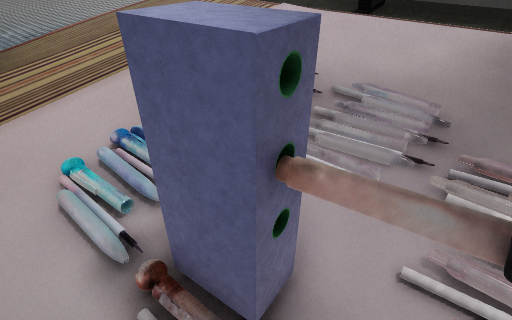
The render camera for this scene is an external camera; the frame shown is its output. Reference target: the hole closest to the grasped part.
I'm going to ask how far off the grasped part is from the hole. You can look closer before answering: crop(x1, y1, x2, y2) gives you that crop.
crop(260, 100, 420, 260)
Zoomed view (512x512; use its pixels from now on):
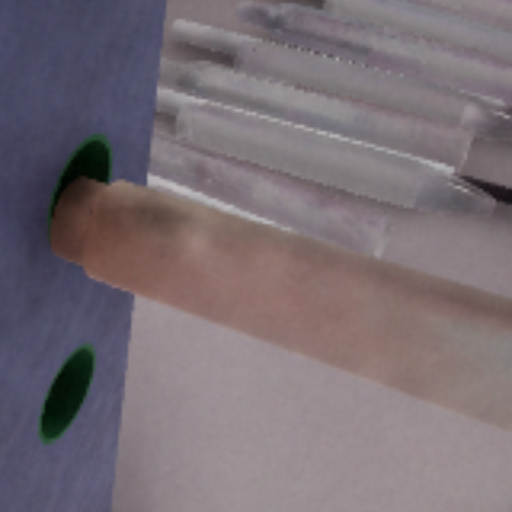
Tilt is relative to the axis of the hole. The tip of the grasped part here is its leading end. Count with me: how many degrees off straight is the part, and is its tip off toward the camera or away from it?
3 degrees, away from the camera.
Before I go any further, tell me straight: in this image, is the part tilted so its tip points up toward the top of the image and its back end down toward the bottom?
No
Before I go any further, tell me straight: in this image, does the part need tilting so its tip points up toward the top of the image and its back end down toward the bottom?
Yes
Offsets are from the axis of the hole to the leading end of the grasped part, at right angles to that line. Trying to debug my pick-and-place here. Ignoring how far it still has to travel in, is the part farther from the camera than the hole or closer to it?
Closer
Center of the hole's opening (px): (81, 194)
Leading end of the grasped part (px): (73, 217)
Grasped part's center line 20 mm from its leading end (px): (246, 276)
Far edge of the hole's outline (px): (101, 202)
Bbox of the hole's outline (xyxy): [50, 140, 109, 246]
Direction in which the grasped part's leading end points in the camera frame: [-0.80, -0.27, 0.53]
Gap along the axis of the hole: 1.2 mm
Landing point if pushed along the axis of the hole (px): (63, 213)
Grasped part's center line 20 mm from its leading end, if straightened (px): (246, 285)
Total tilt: 4°
